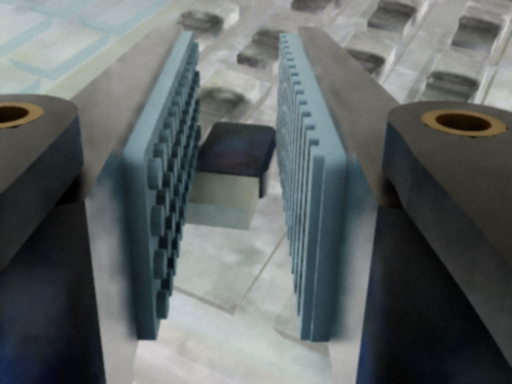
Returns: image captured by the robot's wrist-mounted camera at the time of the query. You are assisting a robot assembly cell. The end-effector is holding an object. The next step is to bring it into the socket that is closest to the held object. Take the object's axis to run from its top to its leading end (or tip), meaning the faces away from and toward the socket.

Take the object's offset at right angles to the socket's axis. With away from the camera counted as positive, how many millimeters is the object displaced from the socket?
-1.7 mm

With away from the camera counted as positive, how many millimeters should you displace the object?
1.7 mm

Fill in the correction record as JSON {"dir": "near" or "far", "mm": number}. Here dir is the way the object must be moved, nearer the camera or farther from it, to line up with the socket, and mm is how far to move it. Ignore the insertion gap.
{"dir": "far", "mm": 1.7}

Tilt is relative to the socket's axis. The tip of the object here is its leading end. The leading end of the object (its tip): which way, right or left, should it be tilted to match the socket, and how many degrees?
Right, 2°

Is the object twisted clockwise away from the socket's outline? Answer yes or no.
No

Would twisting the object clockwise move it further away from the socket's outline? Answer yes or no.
No

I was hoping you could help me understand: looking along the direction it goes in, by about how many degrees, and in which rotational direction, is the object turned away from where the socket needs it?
17° counterclockwise

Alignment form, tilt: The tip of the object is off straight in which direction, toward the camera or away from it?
The tip is off straight by 10° toward the camera.

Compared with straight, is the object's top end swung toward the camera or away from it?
The top end is swung away from the camera.
